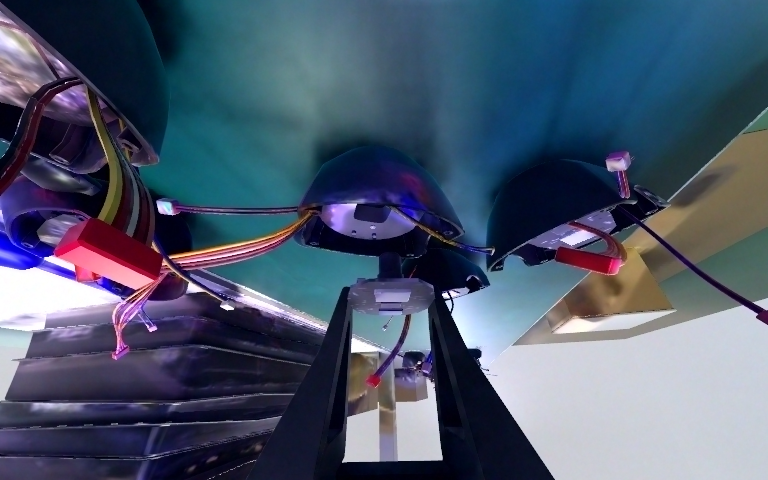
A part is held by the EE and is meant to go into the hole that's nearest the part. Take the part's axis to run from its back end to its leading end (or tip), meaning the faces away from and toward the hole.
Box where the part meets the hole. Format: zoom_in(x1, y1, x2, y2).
zoom_in(310, 180, 460, 330)
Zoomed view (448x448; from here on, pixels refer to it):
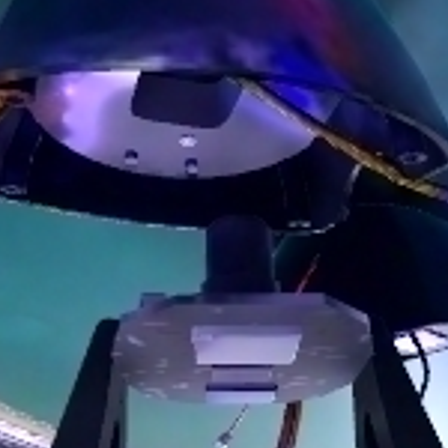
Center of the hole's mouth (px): [186, 94]
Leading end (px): [238, 225]
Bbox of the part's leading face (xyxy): [205, 211, 271, 238]
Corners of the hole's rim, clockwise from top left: [144, 52], [252, 70], [222, 131], [126, 117]
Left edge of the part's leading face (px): [204, 226]
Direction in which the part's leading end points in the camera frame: [-0.01, -0.88, 0.47]
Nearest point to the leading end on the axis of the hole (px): [185, 227]
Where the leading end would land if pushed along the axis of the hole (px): [233, 93]
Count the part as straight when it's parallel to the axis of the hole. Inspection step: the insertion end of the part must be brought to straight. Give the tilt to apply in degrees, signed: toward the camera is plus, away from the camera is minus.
-3°
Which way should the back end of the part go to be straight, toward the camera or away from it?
Toward the camera, by 3°.
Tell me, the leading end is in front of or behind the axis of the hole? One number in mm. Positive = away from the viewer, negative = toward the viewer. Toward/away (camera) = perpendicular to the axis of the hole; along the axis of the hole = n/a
-0.3
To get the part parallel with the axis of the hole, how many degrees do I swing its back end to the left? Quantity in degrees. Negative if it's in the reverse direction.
-1
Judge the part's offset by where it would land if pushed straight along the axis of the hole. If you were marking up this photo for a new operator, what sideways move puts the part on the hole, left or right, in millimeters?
Left, 9.5 mm
